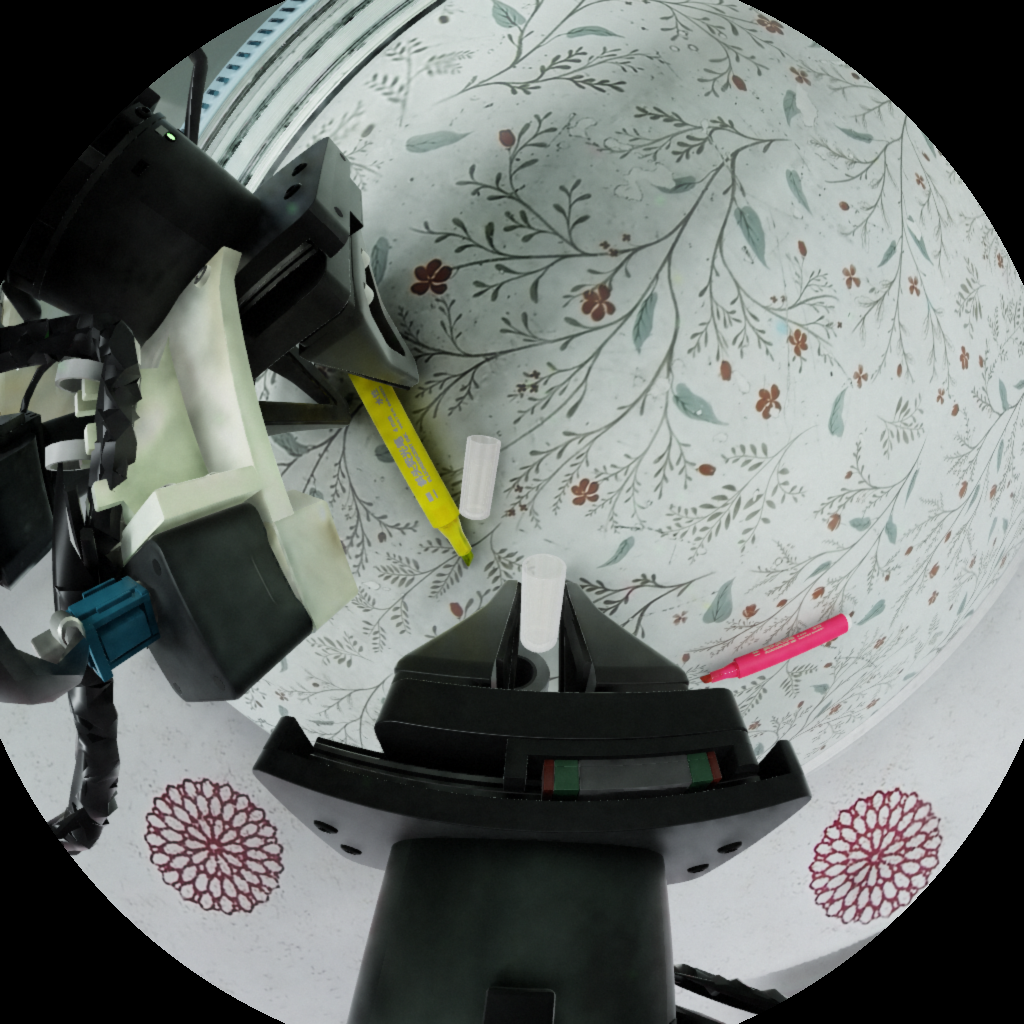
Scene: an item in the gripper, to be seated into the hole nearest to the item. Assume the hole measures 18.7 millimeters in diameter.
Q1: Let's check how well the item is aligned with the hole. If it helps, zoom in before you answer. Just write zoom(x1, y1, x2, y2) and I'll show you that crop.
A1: zoom(430, 530, 640, 740)
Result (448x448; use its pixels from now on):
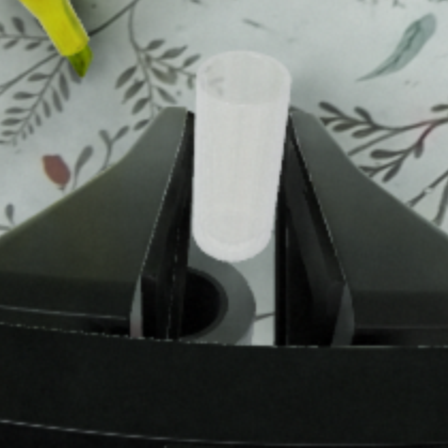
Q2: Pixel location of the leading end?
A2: x=231, y=233
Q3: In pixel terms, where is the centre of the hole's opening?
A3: x=174, y=302
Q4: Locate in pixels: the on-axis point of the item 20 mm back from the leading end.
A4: x=238, y=153
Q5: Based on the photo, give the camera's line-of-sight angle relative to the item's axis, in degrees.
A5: 43
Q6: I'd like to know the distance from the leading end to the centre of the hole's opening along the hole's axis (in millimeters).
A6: 20.9
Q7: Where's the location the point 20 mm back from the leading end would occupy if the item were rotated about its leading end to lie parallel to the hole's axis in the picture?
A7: x=238, y=149
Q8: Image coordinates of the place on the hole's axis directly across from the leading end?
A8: x=176, y=229
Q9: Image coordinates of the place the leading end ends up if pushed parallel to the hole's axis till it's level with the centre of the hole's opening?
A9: x=225, y=305
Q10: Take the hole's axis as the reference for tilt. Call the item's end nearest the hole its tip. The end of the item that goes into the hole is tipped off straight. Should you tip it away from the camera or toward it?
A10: toward
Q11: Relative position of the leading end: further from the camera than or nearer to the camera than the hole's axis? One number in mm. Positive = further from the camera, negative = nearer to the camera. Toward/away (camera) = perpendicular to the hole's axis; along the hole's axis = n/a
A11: -0.4
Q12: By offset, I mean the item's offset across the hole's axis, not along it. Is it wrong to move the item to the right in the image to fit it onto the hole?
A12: Yes
